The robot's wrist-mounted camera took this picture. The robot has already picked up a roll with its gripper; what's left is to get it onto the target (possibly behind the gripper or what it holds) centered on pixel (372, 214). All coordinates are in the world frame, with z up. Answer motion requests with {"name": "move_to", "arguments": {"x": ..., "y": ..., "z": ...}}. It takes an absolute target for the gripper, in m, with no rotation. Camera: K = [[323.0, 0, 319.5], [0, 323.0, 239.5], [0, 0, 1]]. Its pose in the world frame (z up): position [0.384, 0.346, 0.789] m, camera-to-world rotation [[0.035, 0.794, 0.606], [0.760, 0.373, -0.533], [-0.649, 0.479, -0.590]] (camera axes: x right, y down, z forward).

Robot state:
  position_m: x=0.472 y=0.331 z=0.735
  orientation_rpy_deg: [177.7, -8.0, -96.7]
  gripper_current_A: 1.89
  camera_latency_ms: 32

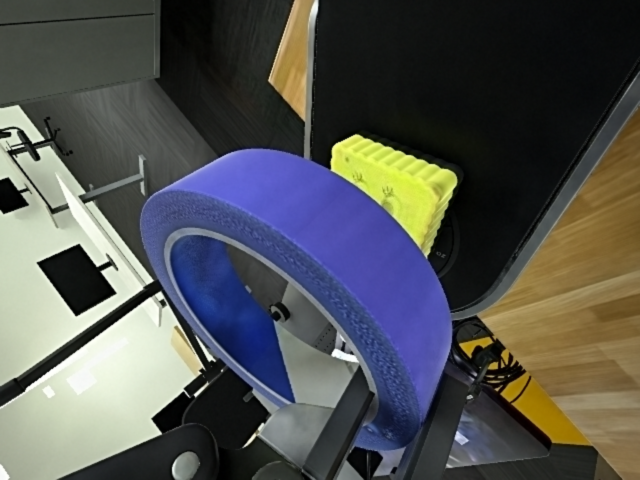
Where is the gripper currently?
x=0.472 y=0.331 z=0.735
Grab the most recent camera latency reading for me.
32 ms
